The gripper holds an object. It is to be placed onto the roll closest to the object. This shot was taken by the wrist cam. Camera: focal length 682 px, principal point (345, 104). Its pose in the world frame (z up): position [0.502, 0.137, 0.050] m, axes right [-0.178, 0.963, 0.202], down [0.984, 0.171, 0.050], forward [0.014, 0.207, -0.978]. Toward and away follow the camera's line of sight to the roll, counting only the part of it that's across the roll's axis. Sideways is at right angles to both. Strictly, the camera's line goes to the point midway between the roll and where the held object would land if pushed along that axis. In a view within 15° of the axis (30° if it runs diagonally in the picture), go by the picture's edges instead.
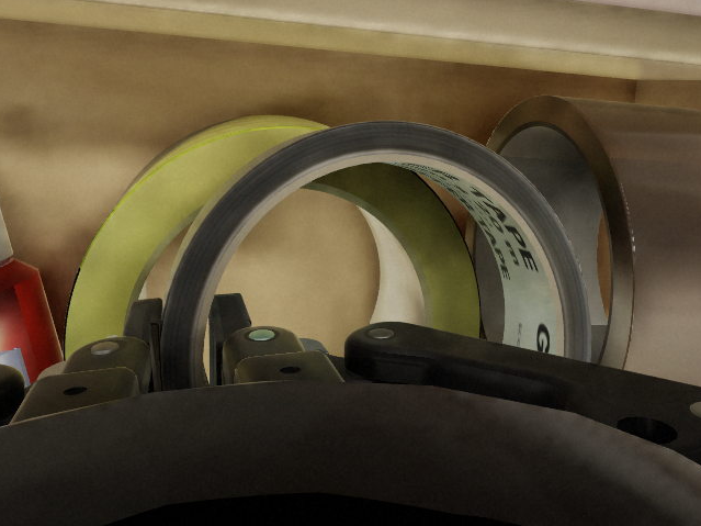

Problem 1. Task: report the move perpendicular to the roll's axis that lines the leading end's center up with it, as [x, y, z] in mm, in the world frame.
[11.6, -14.8, 0.0]
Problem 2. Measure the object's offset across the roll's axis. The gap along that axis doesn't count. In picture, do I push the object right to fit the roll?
No
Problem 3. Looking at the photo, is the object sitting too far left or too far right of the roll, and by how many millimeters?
Too far right, 18.8 mm
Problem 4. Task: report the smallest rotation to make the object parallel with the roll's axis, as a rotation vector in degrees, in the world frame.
[0, 7, 0]
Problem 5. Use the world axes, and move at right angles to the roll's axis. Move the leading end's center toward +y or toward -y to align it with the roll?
-y
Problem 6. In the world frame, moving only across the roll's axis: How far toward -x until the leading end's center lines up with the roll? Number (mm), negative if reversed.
-11.6
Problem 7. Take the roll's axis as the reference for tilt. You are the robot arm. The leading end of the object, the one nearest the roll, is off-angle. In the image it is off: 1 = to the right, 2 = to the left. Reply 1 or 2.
2
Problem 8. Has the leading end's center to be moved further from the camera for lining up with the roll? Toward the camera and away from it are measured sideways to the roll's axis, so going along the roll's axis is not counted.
yes
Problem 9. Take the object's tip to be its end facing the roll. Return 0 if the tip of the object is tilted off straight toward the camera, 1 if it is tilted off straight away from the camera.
1
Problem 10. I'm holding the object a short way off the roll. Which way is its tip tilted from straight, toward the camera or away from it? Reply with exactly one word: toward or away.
away
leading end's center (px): (360, 318)
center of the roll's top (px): (284, 335)
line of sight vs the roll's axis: 22°
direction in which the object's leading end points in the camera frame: [-0.23, 0.08, 0.97]
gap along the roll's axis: 15.1 mm
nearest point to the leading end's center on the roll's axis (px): (291, 360)
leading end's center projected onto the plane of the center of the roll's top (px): (347, 298)
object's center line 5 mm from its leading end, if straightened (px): (365, 326)
